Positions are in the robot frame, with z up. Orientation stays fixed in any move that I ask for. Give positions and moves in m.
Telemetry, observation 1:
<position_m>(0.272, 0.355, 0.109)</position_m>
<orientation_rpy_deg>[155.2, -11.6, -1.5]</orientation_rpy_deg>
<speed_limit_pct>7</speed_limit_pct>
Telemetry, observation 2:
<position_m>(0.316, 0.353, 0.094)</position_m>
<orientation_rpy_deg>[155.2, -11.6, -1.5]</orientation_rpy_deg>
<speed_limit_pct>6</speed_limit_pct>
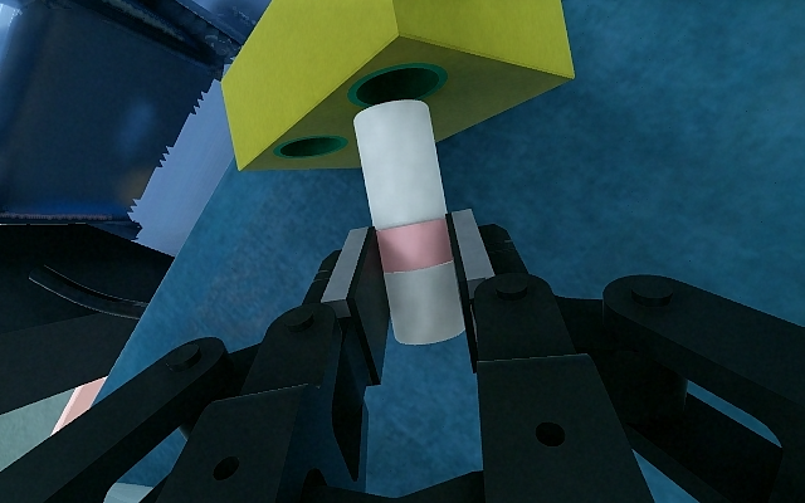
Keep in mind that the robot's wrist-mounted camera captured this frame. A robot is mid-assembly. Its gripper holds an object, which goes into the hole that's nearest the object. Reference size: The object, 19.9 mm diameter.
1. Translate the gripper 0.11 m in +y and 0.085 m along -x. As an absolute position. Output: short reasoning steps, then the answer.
Now at (0.316, 0.353, 0.094)
Move by (-0.085, 0.110, 0.000)
x: 0.316 - 0.085 = 0.231
y: 0.353 + 0.110 = 0.463
z: 0.094 + 0.000 = 0.094
=> (0.231, 0.463, 0.094)

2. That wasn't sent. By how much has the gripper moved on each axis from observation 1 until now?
(0.044, -0.002, -0.015)

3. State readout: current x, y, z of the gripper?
(0.316, 0.353, 0.094)
